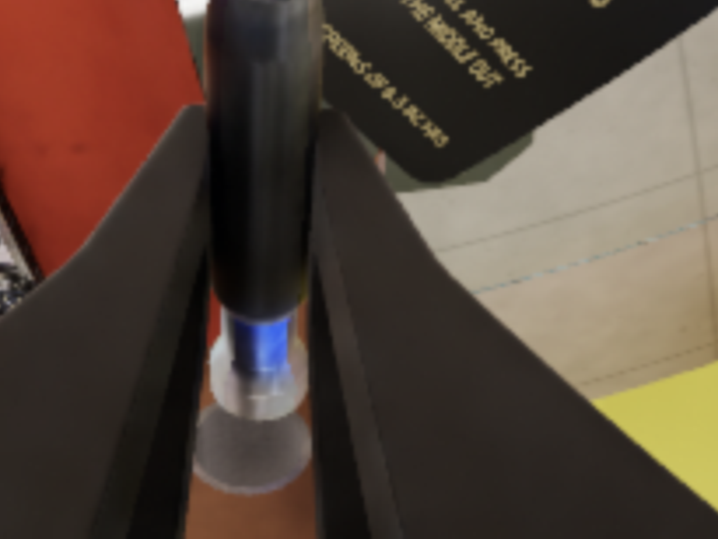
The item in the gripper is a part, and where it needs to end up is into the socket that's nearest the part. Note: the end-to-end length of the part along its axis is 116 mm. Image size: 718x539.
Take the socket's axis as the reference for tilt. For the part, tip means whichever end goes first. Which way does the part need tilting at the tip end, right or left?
Right

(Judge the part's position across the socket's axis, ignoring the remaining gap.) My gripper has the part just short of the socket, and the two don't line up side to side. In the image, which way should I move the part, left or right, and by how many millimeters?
Left, 2 mm

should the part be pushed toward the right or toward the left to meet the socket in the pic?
toward the left

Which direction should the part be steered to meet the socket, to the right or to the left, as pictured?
It should be steered to the left.

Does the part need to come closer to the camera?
No.

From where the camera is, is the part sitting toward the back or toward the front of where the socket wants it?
front

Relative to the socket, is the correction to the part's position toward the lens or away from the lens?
Away from the lens
